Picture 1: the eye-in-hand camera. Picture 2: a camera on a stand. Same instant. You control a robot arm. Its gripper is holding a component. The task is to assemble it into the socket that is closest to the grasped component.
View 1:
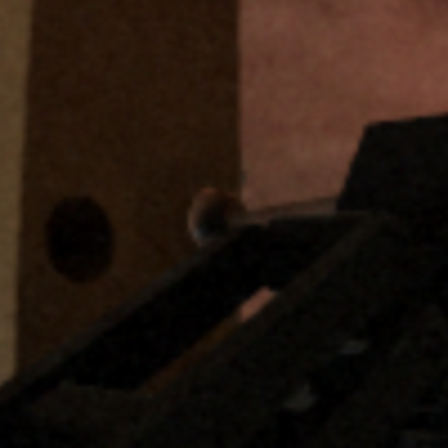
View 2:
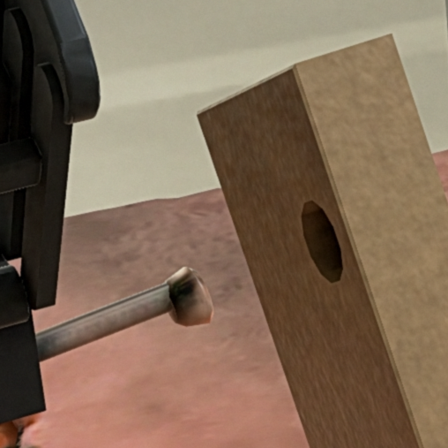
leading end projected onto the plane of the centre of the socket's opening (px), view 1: [119, 234]
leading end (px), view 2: [203, 292]
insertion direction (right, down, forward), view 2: [0.87, -0.33, 0.37]
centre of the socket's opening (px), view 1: [80, 239]
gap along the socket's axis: 17.8 mm
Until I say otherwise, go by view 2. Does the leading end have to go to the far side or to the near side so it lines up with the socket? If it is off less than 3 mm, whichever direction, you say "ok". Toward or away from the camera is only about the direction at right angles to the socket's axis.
near side
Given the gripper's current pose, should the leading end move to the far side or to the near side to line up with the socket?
near side
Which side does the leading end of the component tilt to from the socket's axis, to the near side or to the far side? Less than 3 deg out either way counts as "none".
near side
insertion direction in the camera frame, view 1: [-0.73, 0.22, 0.65]
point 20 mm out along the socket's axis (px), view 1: [177, 227]
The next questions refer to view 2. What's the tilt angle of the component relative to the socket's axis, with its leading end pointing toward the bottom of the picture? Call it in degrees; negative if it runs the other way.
-2
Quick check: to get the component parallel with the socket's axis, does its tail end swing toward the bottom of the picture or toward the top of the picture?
up
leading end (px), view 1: [205, 224]
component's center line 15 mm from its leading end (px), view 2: [112, 328]
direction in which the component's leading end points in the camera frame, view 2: [0.88, -0.37, 0.29]
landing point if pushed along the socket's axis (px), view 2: [307, 256]
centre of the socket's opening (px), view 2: [321, 242]
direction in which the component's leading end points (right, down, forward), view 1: [-0.78, 0.24, 0.59]
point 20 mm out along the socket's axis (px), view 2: [202, 283]
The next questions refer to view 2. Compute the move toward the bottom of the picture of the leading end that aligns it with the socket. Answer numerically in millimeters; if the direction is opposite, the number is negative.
-1.3
